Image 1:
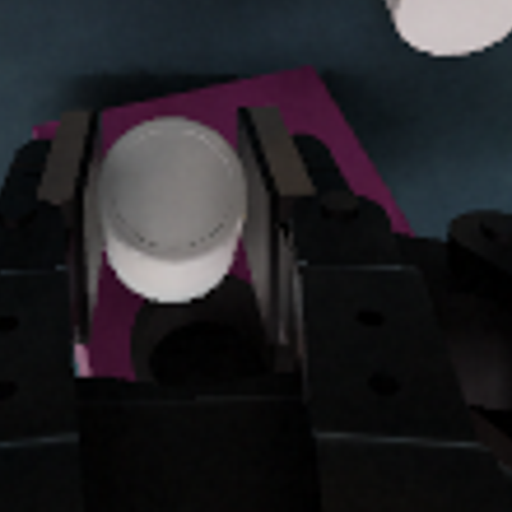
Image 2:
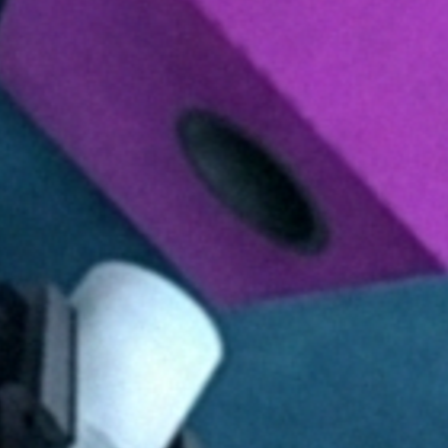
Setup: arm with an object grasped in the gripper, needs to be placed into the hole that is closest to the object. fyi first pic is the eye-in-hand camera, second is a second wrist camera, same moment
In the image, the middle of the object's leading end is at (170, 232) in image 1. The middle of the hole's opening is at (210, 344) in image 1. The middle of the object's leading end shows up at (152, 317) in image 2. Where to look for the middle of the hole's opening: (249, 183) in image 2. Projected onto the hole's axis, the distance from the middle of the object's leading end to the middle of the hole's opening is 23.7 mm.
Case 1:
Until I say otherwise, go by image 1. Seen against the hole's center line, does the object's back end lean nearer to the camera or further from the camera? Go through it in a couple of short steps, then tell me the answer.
Leading end at (170, 232)
20 mm back along its center line: (172, 196)
If it were straight, that would be at (171, 165)
The difference has a component of 27.7 px nearer to the camera
At about 4.82 px/mm, that's 27.7 / 4.82 = 5.7 mm
Its back end leans asin(5.7 / 20) = 17° that way, so its leading end points further from the camera
Final answer: Nearer
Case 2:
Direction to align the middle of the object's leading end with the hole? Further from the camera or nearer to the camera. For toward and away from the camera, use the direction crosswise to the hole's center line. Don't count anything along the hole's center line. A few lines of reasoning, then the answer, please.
Image 1: leading end at (170, 232), hole at (210, 344)
Image 2: leading end at (152, 317), hole at (249, 183)
Let g be the gap along the axis, d the offset away from image 1's camera, and s the offset to the right in image 1
s ≈ -8.8 mm
In image 1 it looks 18.3 mm out along the axis: 0.46 g + 0.89 d + 0.05 s = 18.3
In image 2 it looks 26.5 mm out along the axis: 0.93 g + 0.33 d - 0.18 s = 26.5
Solving: g = 23.7 mm, d = 8.8 mm
Final answer: Nearer
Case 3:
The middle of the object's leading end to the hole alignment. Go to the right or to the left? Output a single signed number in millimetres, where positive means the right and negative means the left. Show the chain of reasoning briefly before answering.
Leading end at (170, 232), hole at (210, 344)
Gap along the axis ≈ 23.7 mm
Pushed straight in, it lands at (168, 299)
Its miss has a component of 43.9 px to the left
Scale that way ≈ 4.99 px/mm
Offset = 43.9 / 4.99 = 8.8 mm
Final answer: 8.8
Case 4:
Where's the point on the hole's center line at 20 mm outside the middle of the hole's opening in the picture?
(215, 289)
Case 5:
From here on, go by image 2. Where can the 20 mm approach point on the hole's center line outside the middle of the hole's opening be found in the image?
(165, 272)
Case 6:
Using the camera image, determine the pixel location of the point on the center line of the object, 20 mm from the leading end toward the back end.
(84, 416)
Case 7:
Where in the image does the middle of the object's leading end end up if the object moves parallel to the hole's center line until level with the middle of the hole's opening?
(245, 216)
